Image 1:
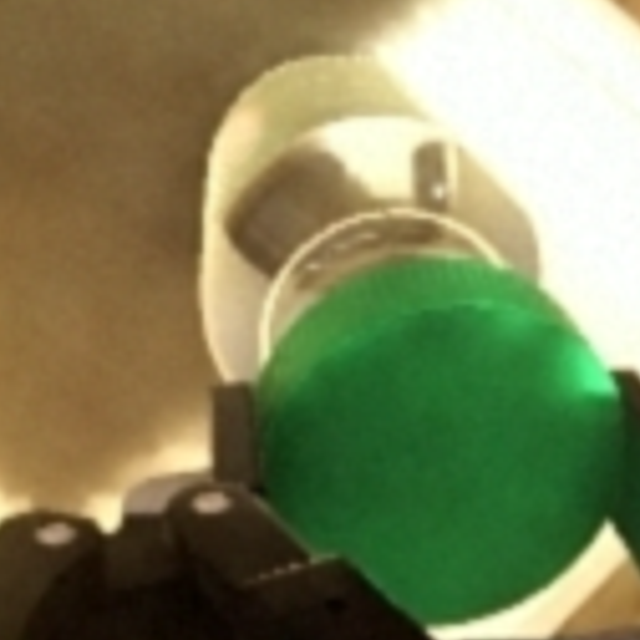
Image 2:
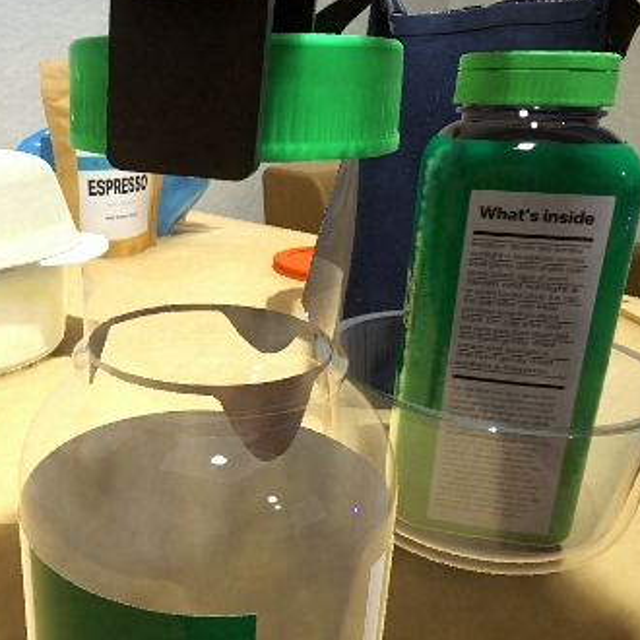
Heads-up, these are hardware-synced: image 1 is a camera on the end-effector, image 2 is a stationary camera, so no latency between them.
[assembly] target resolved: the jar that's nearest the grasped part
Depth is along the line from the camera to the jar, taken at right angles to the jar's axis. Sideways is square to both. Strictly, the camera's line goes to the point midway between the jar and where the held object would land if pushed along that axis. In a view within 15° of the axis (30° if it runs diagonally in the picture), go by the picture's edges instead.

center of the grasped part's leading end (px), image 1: [428, 428]
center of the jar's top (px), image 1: [395, 345]
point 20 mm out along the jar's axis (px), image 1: [412, 389]
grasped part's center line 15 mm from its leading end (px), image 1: [446, 475]
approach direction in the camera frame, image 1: [-0.01, -0.39, 0.92]
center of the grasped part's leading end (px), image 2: [231, 144]
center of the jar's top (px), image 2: [209, 348]
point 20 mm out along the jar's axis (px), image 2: [211, 251]
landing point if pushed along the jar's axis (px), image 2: [225, 348]
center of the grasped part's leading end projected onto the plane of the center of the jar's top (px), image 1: [392, 330]

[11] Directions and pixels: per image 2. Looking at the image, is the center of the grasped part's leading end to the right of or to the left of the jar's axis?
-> right

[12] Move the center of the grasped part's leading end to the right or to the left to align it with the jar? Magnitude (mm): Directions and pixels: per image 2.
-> left, 3.3 mm

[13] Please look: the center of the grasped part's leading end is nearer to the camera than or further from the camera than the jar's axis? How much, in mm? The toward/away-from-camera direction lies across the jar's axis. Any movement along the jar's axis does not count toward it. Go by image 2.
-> further, 0.3 mm

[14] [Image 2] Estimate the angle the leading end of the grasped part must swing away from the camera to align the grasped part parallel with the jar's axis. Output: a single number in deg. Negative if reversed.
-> -1.1

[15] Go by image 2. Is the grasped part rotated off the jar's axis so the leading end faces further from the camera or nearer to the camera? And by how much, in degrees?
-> further, 1.1°
